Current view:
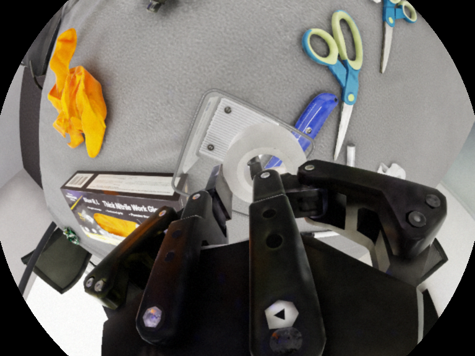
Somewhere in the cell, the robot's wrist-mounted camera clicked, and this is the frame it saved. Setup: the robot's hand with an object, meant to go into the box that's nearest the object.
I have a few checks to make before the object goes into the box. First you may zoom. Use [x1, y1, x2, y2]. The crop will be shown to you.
[90, 0, 380, 290]
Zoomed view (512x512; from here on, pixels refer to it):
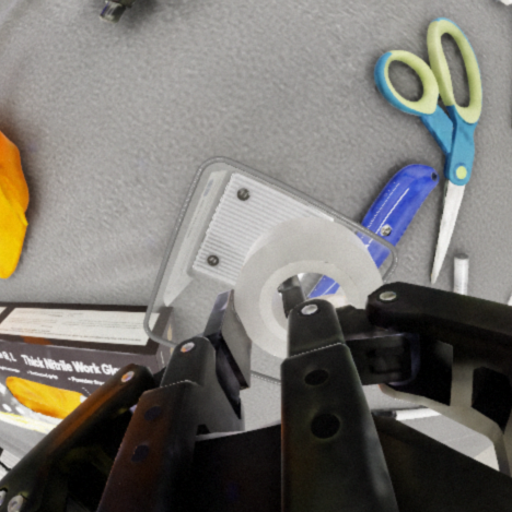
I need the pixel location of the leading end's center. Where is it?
(308, 281)
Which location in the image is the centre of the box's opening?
(264, 296)
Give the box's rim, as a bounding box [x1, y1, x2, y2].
[143, 155, 401, 390]
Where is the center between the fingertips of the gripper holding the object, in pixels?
(264, 302)
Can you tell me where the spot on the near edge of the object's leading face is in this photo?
(299, 217)
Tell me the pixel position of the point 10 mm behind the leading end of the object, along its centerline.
(309, 294)
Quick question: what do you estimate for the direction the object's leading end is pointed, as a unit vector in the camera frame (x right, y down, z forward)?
[0.11, -0.56, 0.82]
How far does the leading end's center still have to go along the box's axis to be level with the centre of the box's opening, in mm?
13.1 mm
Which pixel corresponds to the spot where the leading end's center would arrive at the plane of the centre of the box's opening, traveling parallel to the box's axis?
(304, 268)
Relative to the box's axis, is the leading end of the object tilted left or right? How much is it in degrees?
right, 7.3°
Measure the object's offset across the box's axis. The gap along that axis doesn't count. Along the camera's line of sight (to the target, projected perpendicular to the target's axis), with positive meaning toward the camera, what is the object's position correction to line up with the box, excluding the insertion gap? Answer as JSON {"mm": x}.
{"mm": -10.6}
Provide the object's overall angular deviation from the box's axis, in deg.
7.3°
